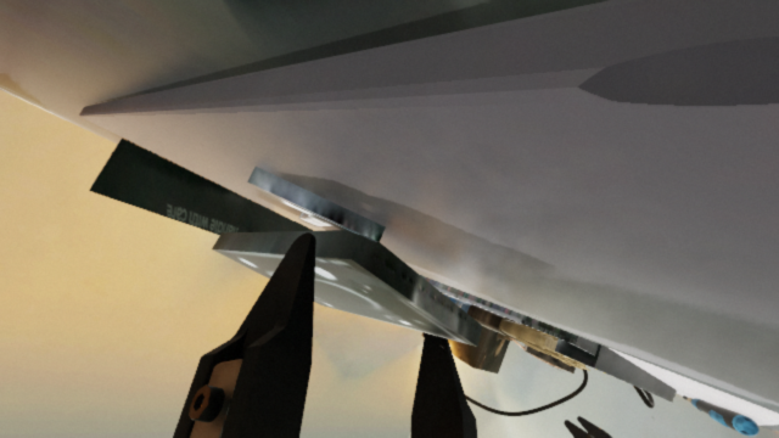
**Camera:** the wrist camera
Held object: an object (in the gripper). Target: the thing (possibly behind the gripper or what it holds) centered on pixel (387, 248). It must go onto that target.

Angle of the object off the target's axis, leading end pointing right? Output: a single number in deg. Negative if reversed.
-1
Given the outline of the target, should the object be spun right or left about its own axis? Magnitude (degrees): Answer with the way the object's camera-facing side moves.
right, 4°
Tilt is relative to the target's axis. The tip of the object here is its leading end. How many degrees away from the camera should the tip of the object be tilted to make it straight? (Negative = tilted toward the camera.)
-14°
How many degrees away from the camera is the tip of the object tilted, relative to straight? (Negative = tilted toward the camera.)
14°
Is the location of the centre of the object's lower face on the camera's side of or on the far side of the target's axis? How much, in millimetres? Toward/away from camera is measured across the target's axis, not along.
Hard to tell from this view: probably between 11.0 mm to the camera's side and 10.0 mm to the far side. A closer look or another angle would help.
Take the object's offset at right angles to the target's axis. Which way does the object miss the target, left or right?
left
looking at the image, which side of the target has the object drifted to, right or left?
left
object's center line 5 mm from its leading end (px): (333, 285)
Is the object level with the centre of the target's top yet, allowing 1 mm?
no
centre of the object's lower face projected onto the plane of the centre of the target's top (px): (355, 234)
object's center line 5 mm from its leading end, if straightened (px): (333, 285)
